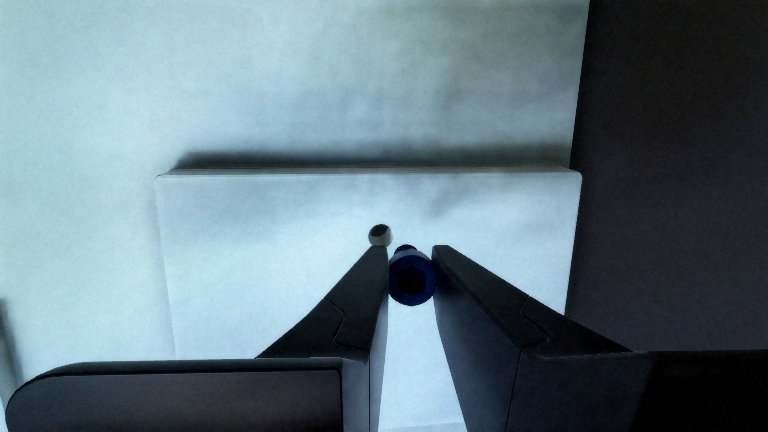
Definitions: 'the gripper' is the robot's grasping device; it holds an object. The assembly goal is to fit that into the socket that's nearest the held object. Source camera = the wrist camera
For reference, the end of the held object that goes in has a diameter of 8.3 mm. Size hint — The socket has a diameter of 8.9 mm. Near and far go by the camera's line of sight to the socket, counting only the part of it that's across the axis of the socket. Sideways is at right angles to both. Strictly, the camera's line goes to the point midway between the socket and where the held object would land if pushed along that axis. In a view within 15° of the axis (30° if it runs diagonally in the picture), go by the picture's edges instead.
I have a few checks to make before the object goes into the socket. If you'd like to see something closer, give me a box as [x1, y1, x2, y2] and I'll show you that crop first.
[350, 190, 480, 320]
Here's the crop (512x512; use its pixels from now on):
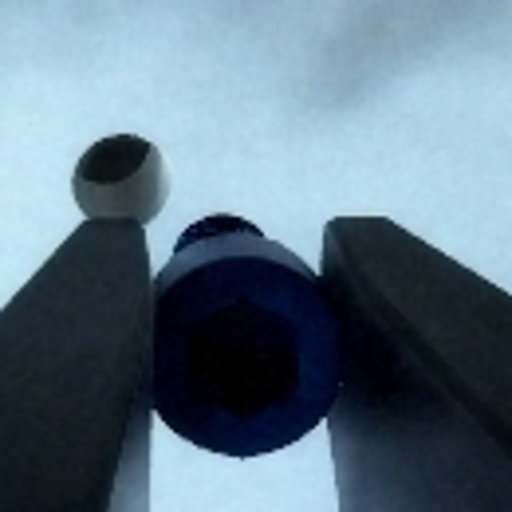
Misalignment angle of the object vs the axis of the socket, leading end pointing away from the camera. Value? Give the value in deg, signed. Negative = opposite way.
10.7
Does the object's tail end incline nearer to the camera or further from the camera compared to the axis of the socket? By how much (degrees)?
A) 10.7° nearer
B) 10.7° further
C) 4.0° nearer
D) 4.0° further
A
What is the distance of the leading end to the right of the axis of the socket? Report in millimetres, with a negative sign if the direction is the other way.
5
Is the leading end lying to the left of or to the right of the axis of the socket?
right
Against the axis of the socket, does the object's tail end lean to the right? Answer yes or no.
no
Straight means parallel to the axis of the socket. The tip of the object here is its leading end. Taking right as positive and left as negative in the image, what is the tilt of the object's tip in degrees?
3.6°
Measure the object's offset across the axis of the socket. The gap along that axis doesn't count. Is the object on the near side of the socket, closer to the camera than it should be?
No
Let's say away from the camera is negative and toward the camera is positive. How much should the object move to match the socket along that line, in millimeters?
+3 mm
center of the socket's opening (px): (122, 182)
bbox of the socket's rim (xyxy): [73, 135, 171, 229]
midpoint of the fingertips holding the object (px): (212, 290)
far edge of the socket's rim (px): (142, 225)
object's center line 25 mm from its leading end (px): (239, 345)
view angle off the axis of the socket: 18.7°
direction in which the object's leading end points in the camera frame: [0.01, -0.11, 0.99]
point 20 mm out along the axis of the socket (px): (152, 257)
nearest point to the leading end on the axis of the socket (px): (153, 260)
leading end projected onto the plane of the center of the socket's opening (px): (181, 186)
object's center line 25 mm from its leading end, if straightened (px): (290, 398)
